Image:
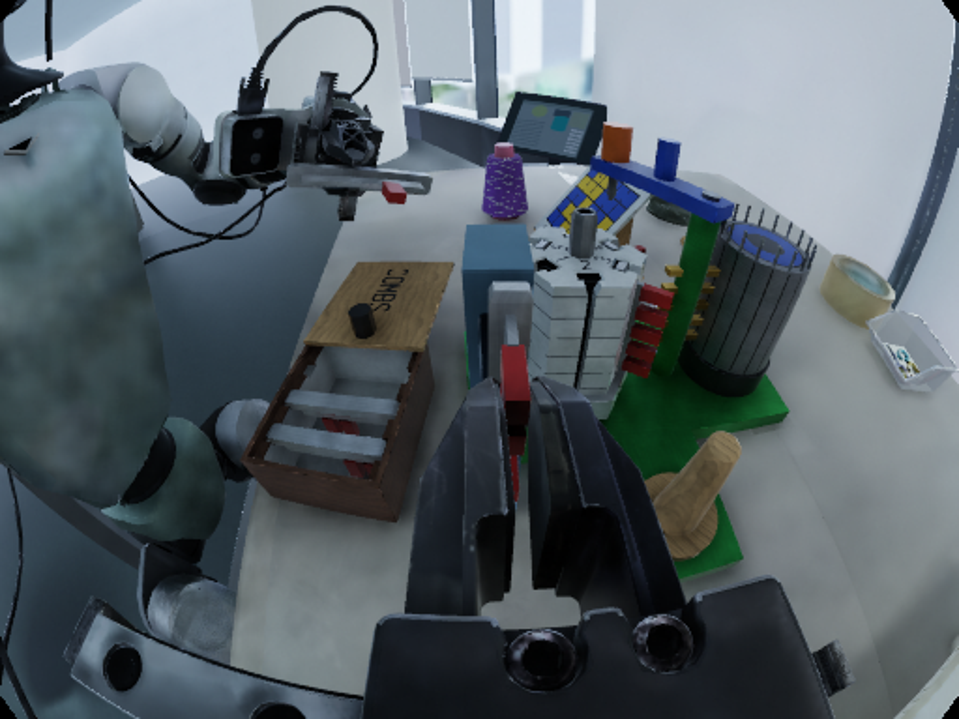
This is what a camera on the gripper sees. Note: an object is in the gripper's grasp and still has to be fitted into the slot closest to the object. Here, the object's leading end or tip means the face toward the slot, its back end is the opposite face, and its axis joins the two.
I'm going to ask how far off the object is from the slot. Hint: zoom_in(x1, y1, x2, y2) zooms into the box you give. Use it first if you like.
zoom_in(200, 30, 690, 520)
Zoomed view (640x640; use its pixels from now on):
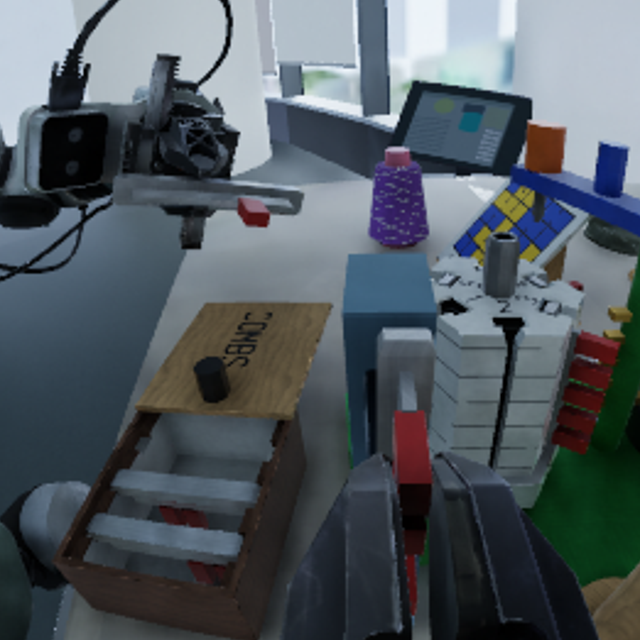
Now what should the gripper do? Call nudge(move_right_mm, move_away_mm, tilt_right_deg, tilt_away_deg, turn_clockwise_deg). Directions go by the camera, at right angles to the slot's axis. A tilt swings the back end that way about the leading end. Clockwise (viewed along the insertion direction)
nudge(-3.2, 18.0, -1, 0, -1)
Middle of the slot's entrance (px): (388, 481)
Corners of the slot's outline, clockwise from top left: (362, 369), (414, 368), (406, 556), (371, 556)
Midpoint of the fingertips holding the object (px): (408, 475)
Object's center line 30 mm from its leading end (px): (405, 555)
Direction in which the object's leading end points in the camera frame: [0.00, -0.69, 0.72]
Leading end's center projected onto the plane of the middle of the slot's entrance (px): (398, 437)
